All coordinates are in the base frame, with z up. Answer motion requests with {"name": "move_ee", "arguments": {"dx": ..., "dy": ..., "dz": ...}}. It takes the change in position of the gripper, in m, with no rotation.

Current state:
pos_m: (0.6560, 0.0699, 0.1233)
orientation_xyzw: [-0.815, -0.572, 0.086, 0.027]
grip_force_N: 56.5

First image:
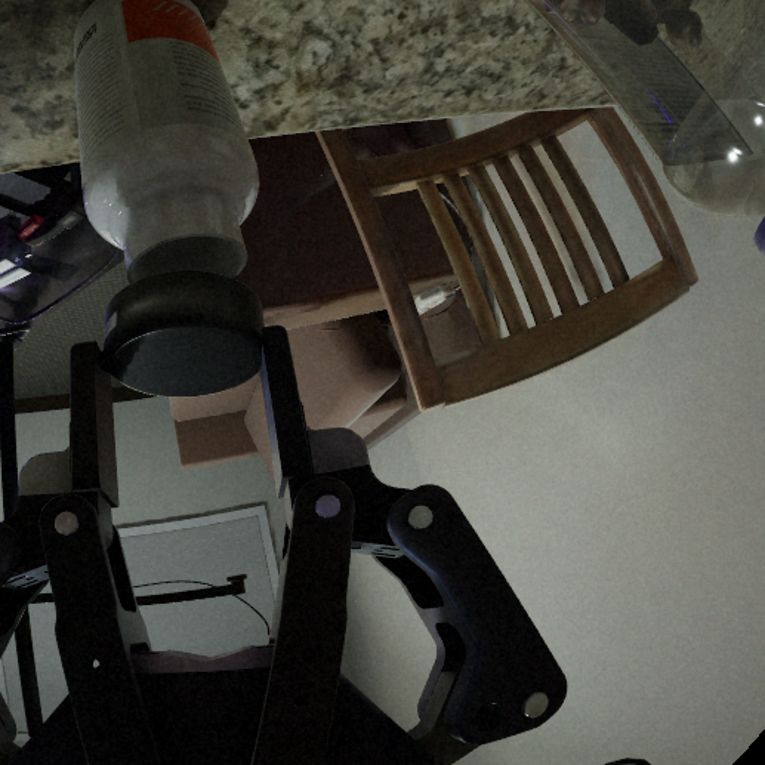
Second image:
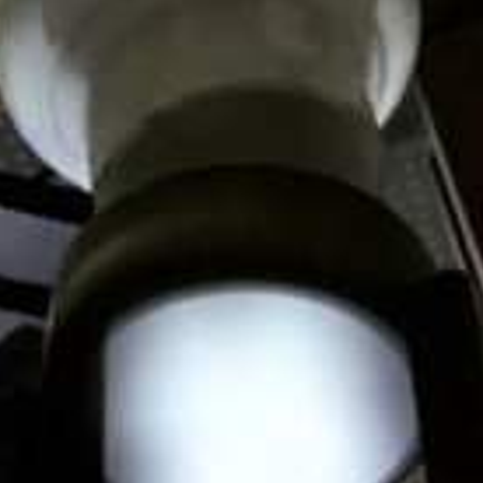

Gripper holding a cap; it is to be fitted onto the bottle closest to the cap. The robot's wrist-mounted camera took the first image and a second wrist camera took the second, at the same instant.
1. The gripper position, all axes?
(0.6560, 0.0699, 0.1233)
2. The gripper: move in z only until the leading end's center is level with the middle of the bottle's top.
{"name": "move_ee", "arguments": {"dx": 0.0000, "dy": 0.0000, "dz": -0.0111}}
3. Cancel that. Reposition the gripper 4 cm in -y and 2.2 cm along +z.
{"name": "move_ee", "arguments": {"dx": 0.0000, "dy": -0.0400, "dz": 0.0220}}
